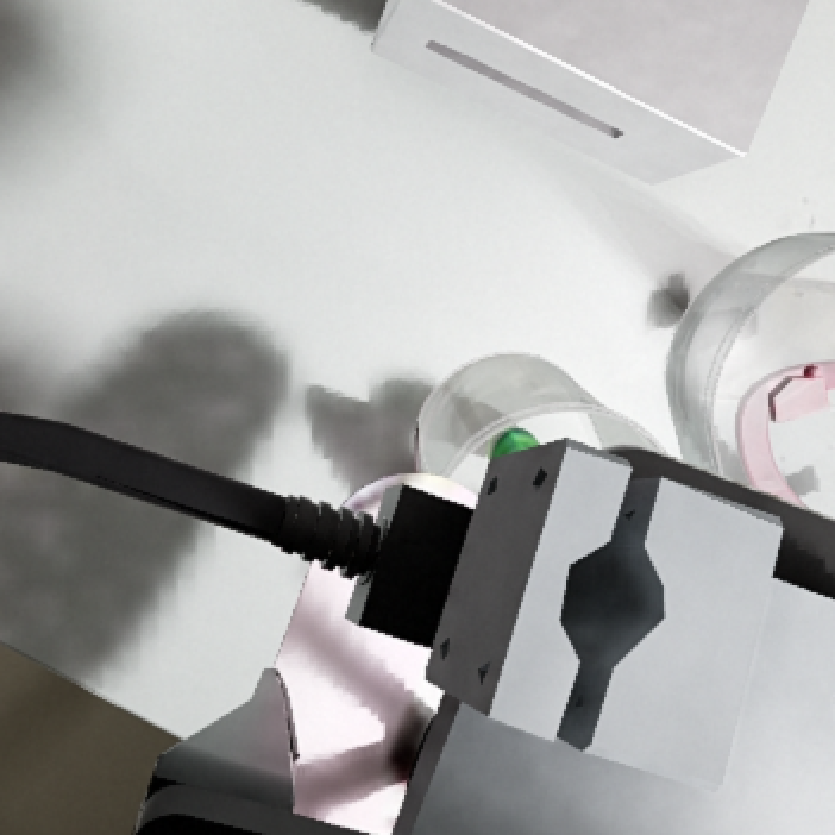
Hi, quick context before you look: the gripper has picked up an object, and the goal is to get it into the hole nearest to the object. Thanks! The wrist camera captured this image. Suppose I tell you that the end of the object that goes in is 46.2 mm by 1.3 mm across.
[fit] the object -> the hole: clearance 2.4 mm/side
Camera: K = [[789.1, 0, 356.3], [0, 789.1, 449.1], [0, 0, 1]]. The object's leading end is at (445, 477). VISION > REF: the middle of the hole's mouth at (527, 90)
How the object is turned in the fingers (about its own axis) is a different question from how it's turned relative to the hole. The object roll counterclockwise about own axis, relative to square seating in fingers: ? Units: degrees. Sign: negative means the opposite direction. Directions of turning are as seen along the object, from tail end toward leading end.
-2

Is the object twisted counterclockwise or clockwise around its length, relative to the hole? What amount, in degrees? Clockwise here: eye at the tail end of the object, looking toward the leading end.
Counterclockwise, 1°

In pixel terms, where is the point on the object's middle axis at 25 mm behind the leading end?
(410, 573)

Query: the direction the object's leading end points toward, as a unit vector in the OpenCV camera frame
[0.34, -0.94, -0.07]

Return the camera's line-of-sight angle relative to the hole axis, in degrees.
68°

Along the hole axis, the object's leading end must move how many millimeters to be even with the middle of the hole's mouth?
90.9 mm

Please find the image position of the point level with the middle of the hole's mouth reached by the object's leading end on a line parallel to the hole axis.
(587, 114)
